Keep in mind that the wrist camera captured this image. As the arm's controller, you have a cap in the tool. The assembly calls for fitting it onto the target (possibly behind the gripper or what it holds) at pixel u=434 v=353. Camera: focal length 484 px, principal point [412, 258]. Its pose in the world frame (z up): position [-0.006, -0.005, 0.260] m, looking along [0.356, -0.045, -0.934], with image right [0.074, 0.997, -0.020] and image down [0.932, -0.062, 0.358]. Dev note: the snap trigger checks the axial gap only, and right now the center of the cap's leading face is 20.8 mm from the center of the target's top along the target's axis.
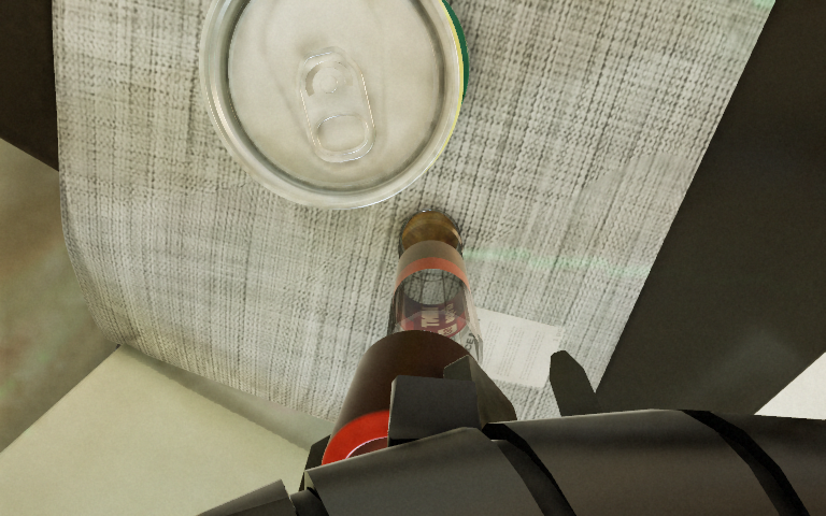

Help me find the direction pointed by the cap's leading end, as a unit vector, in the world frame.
[0.06, 0.09, -0.99]
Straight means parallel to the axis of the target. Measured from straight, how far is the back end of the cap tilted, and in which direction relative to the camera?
3°, toward the camera
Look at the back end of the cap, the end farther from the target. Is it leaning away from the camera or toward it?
Toward it
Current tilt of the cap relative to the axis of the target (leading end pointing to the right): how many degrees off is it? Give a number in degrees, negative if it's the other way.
5
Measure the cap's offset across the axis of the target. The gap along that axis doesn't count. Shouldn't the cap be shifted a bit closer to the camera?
No
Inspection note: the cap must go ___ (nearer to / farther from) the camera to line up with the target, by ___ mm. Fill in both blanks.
Farther from, 1 mm
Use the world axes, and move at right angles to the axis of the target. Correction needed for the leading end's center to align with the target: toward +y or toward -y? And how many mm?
5 mm +y
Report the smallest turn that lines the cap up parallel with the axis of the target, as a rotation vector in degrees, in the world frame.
[-5, 4, 0]
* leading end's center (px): [419, 389]
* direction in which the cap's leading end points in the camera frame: [0.12, -0.30, 0.95]
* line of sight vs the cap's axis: 33 deg
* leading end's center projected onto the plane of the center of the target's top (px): [420, 351]
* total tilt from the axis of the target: 6 deg
